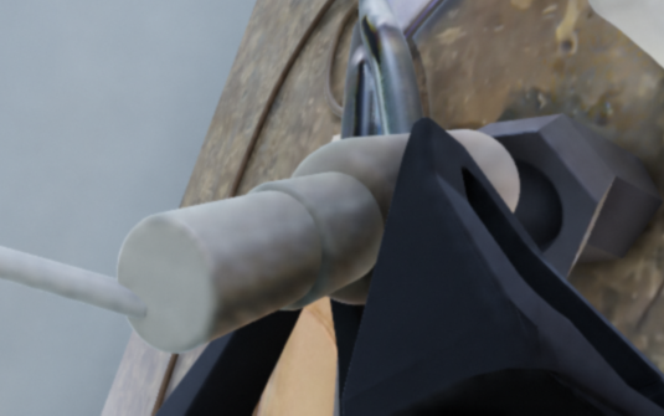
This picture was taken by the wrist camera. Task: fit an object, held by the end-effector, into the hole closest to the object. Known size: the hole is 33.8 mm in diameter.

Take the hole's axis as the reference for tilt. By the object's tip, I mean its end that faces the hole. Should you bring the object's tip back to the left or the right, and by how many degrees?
The right, 2°
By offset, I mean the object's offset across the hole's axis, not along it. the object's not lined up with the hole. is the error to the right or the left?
to the left
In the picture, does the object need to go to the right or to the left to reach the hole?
It needs to go to the right.
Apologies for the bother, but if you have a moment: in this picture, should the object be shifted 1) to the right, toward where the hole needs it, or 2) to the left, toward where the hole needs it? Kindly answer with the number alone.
1
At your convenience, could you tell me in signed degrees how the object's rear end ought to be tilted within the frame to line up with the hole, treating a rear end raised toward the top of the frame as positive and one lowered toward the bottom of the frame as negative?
-9°
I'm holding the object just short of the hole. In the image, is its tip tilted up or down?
Down
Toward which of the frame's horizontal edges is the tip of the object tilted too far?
Toward the bottom edge
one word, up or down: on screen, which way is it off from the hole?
up
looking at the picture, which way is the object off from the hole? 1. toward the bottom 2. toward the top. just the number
2
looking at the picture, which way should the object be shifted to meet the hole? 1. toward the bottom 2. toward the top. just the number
1
